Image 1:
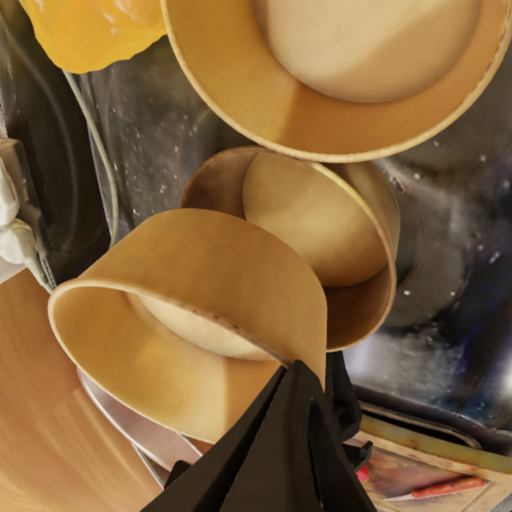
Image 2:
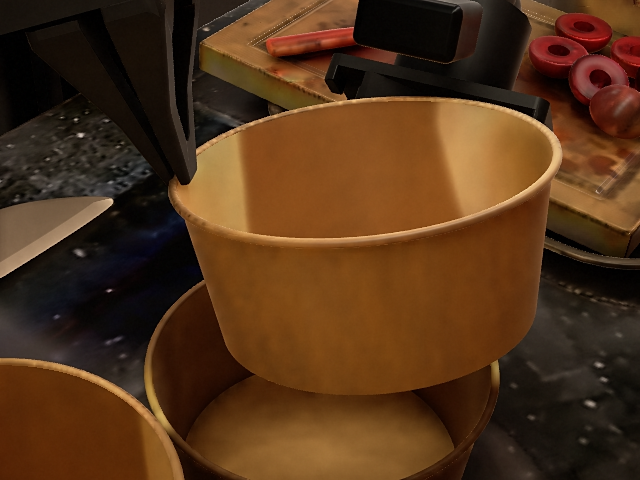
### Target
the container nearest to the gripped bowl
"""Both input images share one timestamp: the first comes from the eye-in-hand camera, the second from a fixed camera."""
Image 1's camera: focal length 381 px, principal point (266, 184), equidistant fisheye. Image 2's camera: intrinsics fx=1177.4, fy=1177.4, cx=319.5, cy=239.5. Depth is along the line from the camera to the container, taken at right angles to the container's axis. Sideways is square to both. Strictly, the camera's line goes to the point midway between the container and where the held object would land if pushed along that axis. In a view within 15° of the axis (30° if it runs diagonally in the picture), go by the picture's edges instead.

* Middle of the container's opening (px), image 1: (273, 264)
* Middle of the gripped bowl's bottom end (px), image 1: (220, 295)
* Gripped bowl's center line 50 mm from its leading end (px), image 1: (185, 368)
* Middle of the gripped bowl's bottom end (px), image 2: (378, 311)
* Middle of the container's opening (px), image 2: (322, 358)
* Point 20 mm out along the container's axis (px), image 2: (323, 320)
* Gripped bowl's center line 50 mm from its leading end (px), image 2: (365, 191)
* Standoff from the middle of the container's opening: 28 mm
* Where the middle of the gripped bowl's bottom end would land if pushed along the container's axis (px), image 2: (374, 365)
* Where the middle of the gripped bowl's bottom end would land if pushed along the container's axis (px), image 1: (247, 268)
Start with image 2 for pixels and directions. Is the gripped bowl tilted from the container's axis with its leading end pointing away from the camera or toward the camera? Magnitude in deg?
Toward, 13°
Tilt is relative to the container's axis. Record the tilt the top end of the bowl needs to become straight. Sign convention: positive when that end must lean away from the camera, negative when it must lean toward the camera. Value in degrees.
-13°
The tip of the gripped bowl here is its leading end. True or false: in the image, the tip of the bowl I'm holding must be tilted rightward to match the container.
False
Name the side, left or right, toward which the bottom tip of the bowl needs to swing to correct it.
left
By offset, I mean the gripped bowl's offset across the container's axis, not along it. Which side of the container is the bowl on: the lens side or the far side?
the lens side
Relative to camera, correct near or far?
Far
